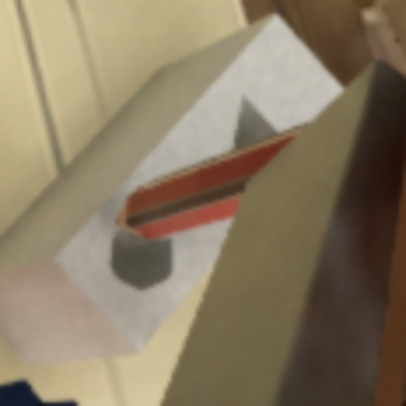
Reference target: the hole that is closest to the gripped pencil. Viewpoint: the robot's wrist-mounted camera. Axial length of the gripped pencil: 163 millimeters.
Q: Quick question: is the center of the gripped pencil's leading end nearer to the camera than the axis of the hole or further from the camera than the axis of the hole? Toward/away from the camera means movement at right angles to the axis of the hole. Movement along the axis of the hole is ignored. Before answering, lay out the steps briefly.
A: Leading end at (116, 222), hole at (142, 253)
Gap along the axis ≈ 0.9 mm
Pushed straight in, it lands at (114, 222)
Its miss has a component of 20.2 px nearer to the camera
Scale that way ≈ 6.12 px/mm
Offset = 20.2 / 6.12 = 3.3 mm
Answer: Nearer

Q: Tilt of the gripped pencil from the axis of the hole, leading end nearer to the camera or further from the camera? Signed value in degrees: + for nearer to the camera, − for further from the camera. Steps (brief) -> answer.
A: Leading end at (116, 222)
30 mm back along its center line: (186, 199)
If it were straight, that would be at (201, 196)
The difference has a component of 15.0 px nearer to the camera
At about 6.7 px/mm, that's 15.0 / 6.7 = 2.2 mm
Its tail end leans asin(2.2 / 30) = 4° that way, so its leading end points further from the camera
Answer: -4

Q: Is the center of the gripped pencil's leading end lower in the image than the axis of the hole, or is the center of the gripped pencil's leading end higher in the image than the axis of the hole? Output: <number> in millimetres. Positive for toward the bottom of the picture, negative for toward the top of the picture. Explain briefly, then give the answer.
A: Leading end at (116, 222), hole at (142, 253)
Gap along the axis ≈ 0.9 mm
Pushed straight in, it lands at (114, 222)
Its miss has a component of 37.3 px toward the top of the picture
Scale that way ≈ 6.79 px/mm
Offset = 37.3 / 6.79 = 5.5 mm
Answer: -5.5

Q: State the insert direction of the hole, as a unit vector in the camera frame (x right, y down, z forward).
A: [-0.46, 0.33, 0.83]

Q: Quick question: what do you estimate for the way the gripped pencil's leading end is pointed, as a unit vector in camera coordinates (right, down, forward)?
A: [-0.39, 0.33, 0.86]
